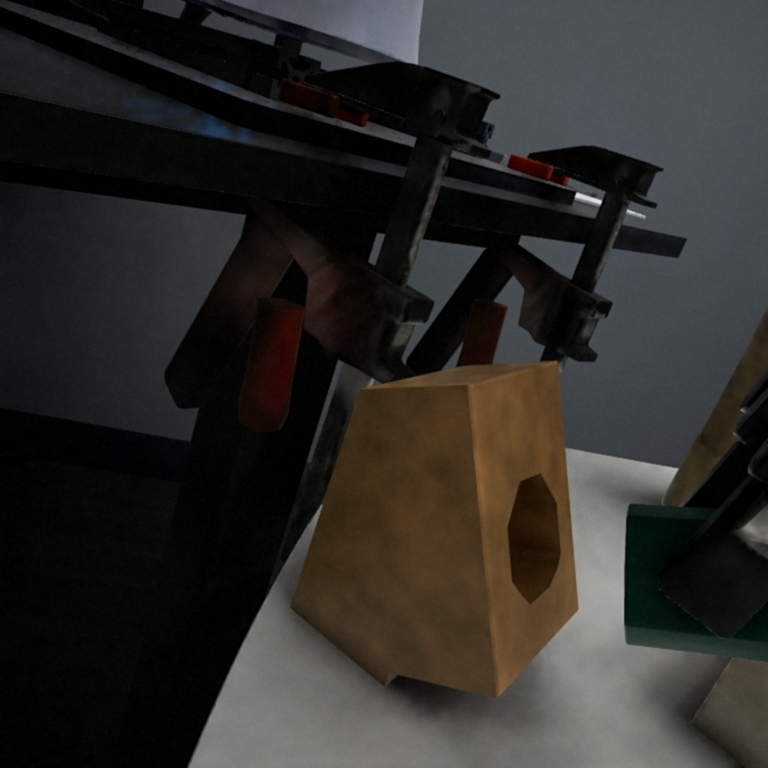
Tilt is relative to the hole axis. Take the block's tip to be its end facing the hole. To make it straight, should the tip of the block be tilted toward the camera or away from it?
The tip should be tilted 14° away from the camera.
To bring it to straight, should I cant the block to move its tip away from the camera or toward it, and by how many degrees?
Tip away from the camera, 14°
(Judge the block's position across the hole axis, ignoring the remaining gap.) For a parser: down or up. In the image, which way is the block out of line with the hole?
down
